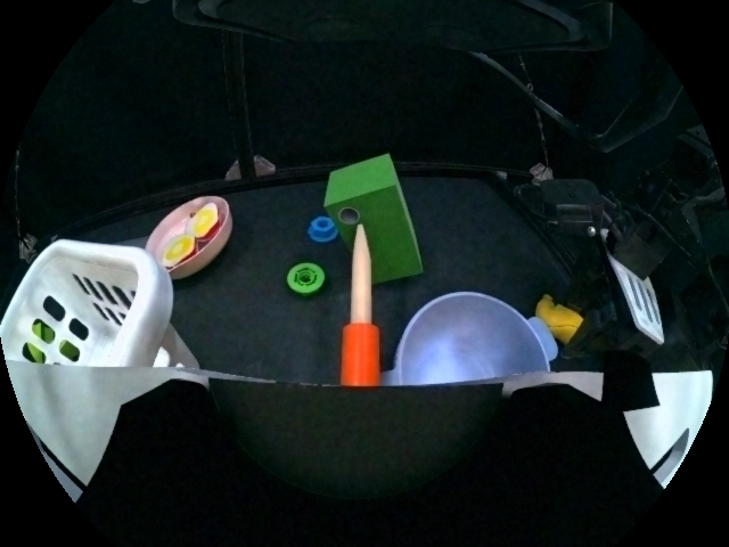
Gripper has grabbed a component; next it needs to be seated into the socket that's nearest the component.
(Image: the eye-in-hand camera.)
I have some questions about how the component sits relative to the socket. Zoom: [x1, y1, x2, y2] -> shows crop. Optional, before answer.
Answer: [290, 180, 410, 300]
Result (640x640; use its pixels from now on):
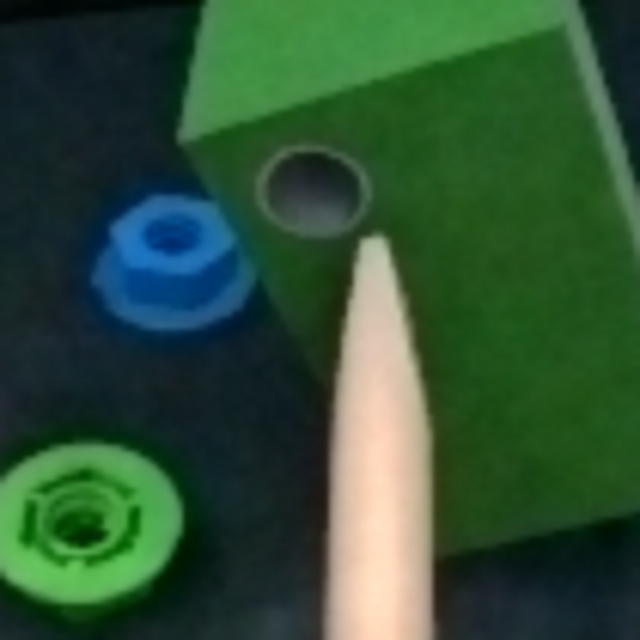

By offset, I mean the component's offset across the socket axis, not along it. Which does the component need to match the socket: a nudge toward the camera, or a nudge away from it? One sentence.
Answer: It needs a nudge toward the camera.

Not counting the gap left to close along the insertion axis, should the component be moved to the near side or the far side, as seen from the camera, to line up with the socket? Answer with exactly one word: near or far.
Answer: near

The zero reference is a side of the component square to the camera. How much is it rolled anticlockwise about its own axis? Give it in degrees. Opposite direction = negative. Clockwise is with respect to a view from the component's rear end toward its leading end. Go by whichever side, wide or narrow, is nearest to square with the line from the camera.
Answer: 14.0

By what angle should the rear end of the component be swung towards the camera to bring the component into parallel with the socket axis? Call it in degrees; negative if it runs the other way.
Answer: 5.4

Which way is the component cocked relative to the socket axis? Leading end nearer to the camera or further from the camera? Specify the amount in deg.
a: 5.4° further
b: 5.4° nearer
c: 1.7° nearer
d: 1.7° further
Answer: b

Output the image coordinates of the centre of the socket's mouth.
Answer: [313, 192]

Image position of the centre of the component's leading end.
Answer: [384, 266]

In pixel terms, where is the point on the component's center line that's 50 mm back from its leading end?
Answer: [379, 587]

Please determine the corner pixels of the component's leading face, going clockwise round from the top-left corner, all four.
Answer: [360, 236], [385, 232], [407, 296], [383, 300]

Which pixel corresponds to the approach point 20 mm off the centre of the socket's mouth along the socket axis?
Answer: [308, 291]

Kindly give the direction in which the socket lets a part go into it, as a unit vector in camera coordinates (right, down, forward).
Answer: [-0.01, -0.78, 0.63]

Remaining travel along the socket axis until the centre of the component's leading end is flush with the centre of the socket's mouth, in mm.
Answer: 7 mm

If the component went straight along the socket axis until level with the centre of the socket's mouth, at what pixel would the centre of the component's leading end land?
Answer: [384, 235]

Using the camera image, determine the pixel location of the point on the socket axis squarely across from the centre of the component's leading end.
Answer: [311, 224]
